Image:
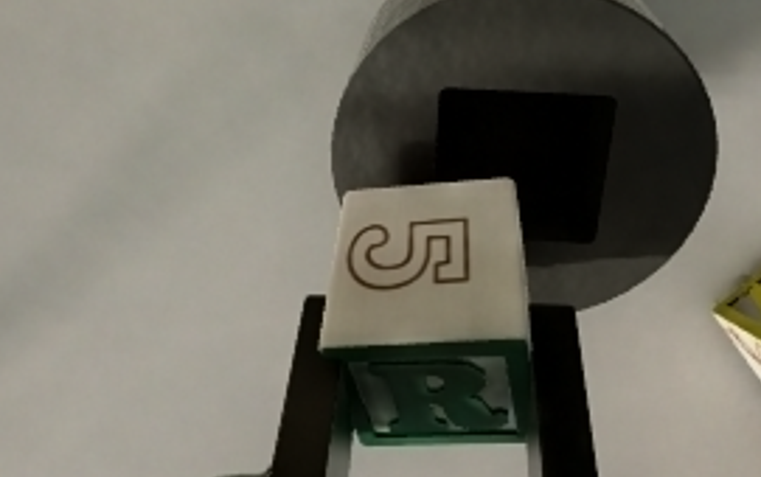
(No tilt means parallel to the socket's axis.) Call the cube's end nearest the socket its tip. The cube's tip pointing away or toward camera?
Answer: toward

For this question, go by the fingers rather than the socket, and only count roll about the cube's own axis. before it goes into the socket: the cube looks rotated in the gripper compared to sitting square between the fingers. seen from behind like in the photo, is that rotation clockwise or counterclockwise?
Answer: counterclockwise

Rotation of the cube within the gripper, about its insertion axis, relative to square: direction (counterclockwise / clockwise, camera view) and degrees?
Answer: counterclockwise, 8.2°

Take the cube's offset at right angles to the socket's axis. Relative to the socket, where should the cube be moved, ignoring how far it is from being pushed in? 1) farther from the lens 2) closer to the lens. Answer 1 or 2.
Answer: 2

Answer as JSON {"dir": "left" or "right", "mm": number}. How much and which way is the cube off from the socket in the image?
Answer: {"dir": "left", "mm": 15.5}

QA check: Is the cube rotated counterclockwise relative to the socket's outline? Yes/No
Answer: Yes

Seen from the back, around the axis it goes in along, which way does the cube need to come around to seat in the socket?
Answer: Clockwise

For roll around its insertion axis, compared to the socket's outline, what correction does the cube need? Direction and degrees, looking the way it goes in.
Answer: Clockwise 10.9°
